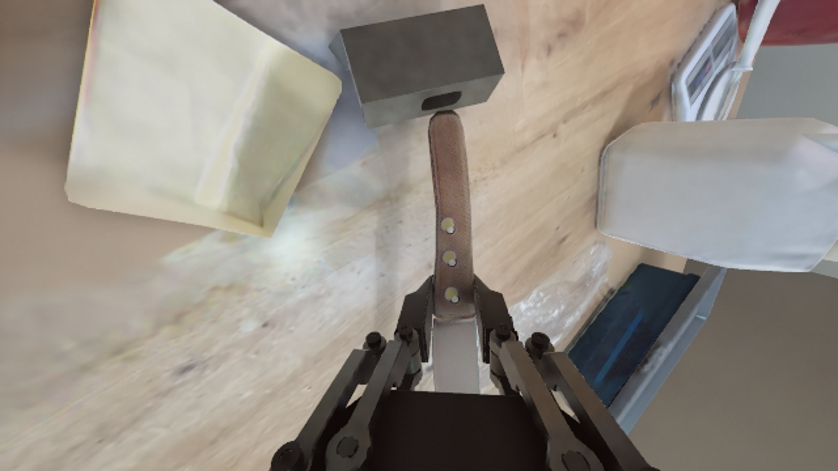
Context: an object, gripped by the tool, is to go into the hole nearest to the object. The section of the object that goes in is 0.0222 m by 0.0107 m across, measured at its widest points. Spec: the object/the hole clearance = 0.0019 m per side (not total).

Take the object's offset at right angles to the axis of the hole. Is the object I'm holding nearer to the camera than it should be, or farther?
It's nearer than it should be.
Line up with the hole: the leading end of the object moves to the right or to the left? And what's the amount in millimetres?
0 mm
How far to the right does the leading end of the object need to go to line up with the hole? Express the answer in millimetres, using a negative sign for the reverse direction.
0
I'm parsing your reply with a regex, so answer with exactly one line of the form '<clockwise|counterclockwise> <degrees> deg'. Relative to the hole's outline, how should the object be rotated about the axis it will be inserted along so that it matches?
clockwise 9 deg
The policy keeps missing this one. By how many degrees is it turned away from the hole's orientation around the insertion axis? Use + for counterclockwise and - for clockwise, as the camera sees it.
9°
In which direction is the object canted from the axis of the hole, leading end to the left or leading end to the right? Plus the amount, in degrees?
13° right
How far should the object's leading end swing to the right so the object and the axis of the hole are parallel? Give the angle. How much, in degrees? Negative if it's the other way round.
-13
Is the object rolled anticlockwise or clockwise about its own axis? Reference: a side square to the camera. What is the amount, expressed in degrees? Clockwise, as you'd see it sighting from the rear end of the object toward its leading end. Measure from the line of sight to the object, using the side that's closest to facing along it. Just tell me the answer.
5° clockwise
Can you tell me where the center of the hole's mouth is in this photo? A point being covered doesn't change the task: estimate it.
(441, 101)
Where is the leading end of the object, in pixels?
(444, 112)
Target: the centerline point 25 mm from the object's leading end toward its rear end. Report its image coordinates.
(447, 153)
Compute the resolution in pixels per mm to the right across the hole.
1.7
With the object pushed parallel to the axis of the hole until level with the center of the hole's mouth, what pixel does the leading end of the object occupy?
(440, 98)
